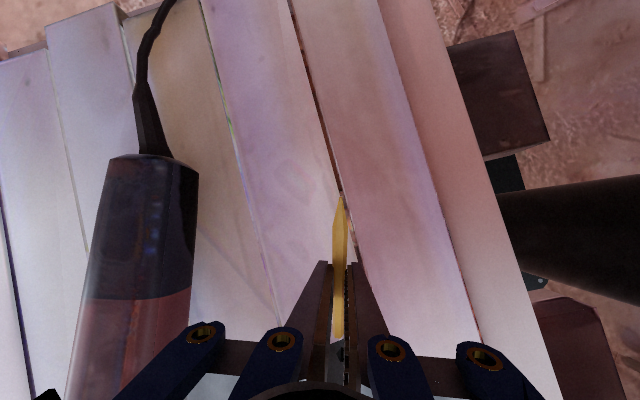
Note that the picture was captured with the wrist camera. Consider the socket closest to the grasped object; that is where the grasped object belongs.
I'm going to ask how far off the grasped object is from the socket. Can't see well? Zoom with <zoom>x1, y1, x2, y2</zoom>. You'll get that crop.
<zoom>290, 270, 390, 370</zoom>
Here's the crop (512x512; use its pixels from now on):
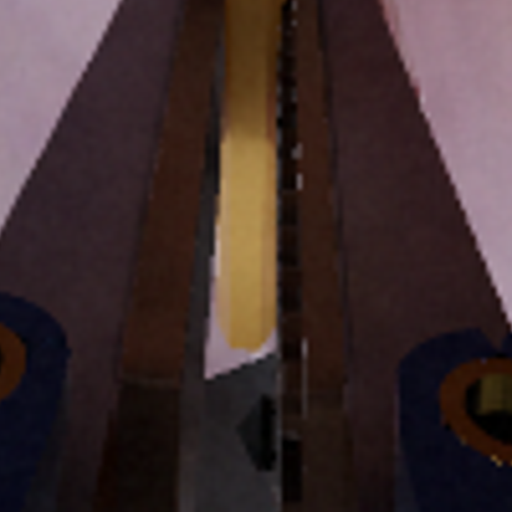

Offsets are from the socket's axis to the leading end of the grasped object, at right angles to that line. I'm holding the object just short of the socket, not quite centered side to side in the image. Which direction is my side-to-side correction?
Rightward.

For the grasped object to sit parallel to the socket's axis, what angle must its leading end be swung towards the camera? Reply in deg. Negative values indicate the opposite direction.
9

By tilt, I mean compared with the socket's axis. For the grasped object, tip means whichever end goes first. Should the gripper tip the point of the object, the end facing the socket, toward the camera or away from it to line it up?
Toward the camera

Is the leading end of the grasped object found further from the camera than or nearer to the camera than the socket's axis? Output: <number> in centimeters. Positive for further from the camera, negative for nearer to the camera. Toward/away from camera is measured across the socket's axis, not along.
0.40

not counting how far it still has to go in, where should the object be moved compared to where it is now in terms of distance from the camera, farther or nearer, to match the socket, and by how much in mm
nearer, 4.0 mm

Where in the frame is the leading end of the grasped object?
(246, 325)

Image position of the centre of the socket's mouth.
(281, 433)

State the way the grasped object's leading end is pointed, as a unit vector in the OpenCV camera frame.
[0.03, 0.86, 0.52]

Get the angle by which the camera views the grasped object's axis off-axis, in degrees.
30°

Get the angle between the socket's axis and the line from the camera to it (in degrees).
35°

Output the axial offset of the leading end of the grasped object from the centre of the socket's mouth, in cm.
1.14 cm

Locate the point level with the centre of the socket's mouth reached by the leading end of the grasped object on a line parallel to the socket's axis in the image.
(243, 395)

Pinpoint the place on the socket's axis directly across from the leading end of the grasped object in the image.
(284, 362)
